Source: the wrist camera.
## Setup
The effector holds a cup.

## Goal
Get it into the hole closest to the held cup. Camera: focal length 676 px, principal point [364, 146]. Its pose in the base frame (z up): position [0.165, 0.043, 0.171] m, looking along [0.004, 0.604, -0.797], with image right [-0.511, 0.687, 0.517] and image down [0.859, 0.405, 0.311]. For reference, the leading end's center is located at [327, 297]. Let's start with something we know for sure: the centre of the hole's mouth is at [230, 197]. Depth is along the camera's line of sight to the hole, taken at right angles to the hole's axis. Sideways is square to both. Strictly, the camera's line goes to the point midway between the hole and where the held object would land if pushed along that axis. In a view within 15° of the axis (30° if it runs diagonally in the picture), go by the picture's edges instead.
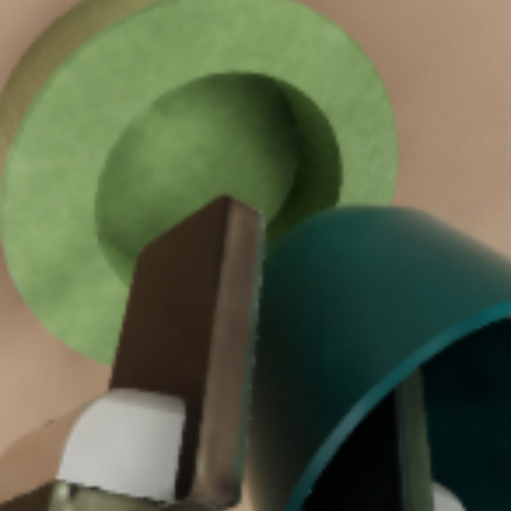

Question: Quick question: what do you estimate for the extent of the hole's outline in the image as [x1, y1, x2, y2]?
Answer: [94, 71, 342, 311]
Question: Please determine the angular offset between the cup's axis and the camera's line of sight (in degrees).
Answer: 49
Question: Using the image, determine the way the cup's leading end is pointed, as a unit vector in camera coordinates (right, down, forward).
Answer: [-0.52, -0.43, 0.74]
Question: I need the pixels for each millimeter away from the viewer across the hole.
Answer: 3.7
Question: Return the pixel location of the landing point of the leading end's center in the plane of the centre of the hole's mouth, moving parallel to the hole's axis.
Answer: [261, 229]
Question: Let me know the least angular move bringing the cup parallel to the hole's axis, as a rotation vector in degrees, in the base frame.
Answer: [5, -6, 0]
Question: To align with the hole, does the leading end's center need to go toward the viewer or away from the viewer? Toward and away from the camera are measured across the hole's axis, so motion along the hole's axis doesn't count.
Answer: Toward
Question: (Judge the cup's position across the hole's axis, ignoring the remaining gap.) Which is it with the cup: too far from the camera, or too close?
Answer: Too far from the camera, 12.7 mm.
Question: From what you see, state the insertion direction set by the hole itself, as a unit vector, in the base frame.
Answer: [0.00, 0.00, -1.00]
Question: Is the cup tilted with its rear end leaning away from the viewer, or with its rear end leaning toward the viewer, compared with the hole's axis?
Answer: Away
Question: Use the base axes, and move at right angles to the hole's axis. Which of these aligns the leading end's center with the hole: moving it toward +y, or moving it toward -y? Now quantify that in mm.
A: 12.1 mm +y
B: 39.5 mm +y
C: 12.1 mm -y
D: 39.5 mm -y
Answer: C
